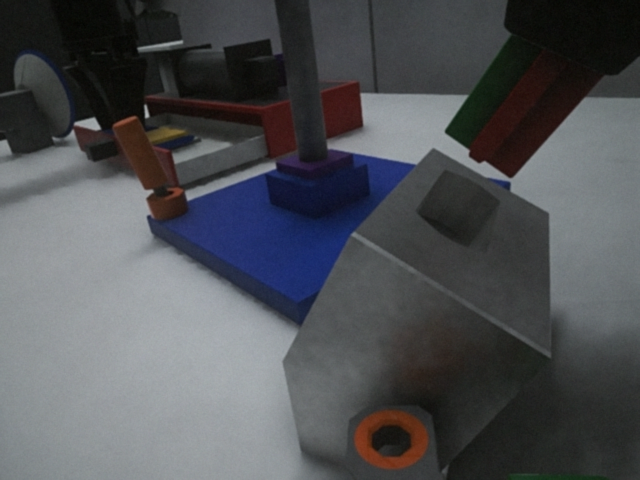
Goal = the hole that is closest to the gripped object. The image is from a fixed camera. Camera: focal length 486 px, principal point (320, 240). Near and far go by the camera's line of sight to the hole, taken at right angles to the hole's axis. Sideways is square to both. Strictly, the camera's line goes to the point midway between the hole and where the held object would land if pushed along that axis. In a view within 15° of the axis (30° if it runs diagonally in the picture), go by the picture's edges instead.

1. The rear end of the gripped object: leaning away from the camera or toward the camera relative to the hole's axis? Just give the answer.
toward

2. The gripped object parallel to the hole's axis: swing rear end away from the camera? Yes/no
yes

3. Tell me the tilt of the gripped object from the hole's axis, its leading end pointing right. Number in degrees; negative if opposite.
-5

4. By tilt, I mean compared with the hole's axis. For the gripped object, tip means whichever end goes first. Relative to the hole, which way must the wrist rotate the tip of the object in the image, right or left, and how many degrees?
Right, 5 degrees

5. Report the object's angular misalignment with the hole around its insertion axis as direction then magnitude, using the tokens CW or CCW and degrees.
CW 2

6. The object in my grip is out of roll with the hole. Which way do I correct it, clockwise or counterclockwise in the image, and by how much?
Counterclockwise, by 2°.

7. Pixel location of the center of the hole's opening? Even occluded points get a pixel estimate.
(462, 205)

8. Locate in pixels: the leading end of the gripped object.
(498, 125)

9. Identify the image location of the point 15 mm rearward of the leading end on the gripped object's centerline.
(536, 76)

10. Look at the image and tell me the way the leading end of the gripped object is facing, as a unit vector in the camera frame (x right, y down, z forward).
[-0.36, 0.62, 0.70]

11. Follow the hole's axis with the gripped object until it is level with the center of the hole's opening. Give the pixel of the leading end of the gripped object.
(452, 197)

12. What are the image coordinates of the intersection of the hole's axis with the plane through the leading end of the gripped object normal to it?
(510, 133)

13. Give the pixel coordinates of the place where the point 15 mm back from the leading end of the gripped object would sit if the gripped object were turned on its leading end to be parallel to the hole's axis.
(533, 71)
